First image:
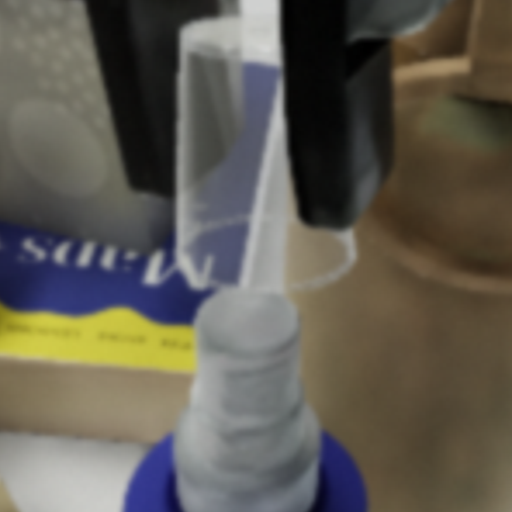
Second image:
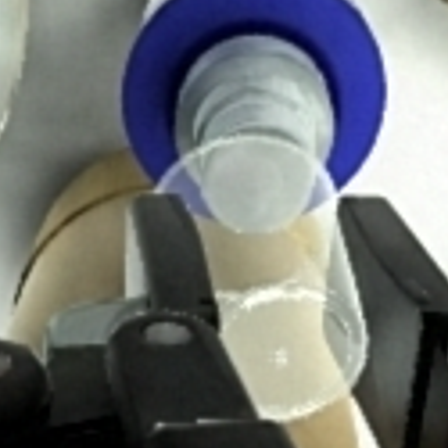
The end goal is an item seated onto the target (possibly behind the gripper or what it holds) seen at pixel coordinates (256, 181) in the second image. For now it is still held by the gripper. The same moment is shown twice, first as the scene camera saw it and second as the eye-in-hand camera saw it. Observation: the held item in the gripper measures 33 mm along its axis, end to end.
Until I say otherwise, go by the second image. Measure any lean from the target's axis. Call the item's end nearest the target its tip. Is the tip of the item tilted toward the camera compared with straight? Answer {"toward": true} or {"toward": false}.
{"toward": true}
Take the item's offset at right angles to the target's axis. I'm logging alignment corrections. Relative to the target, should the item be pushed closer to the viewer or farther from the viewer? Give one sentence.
It should be pushed closer to the viewer.
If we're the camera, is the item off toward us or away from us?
away from us
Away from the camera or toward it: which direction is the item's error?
Away from the camera.
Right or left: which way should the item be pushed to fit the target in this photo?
It should be pushed to the right.
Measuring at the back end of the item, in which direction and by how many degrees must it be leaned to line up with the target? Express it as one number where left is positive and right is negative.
+7.7°
